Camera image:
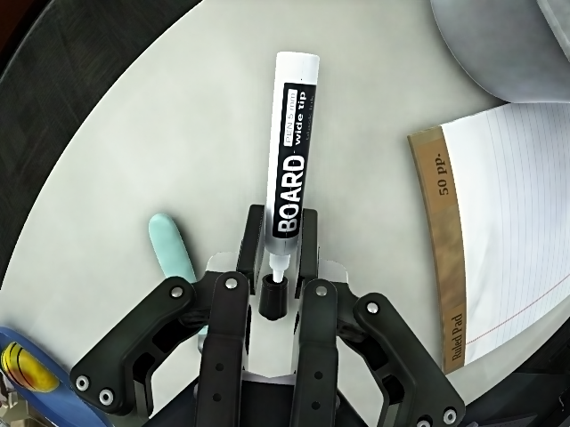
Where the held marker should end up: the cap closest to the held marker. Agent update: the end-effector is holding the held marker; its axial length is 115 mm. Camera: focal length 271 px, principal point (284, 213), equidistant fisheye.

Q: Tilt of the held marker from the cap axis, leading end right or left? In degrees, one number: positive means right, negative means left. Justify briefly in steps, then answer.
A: Leading end at (277, 280)
50 mm back along its center line: (284, 200)
If it were straight, that would be at (284, 193)
The difference has a component of 1.0 px right
At about 2.08 px/mm, that's 1.0 / 2.08 = 0.5 mm
Its rear end leans asin(0.5 / 50) = 1° that way, so its leading end points left
Final answer: -1
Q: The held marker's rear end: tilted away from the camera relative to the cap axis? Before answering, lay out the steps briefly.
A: If it were straight, the held marker would be seen about 60° from end-on
It's seen about 47° from end-on
Its rear end leans 60 - 47 = 13° toward the camera, so its leading end points away from the camera
Final answer: no
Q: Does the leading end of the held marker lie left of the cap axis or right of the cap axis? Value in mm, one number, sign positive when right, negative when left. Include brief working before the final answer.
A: Leading end at (277, 280), cap at (275, 279)
Gap along the axis ≈ 2.9 mm
Pushed straight in, it lands at (277, 284)
Its miss has a component of 2.6 px right
Scale that way ≈ 1.73 px/mm
Offset = 2.6 / 1.73 = 1.5 mm
Final answer: 1.5
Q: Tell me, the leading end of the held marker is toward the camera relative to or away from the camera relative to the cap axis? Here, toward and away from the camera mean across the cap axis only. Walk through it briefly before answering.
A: Leading end at (277, 280), cap at (275, 279)
Gap along the axis ≈ 2.9 mm
Pushed straight in, it lands at (277, 284)
Its miss has a component of 5.2 px toward the camera
Scale that way ≈ 0.87 px/mm
Offset = 5.2 / 0.87 = 6.0 mm
Final answer: toward
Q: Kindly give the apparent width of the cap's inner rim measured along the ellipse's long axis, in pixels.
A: 19 px
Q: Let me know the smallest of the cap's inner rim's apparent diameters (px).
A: 9 px
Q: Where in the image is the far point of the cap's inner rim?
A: (275, 275)
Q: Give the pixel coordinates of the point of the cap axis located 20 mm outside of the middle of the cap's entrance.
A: (277, 248)
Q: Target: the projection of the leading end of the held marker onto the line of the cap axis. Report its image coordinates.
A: (275, 275)
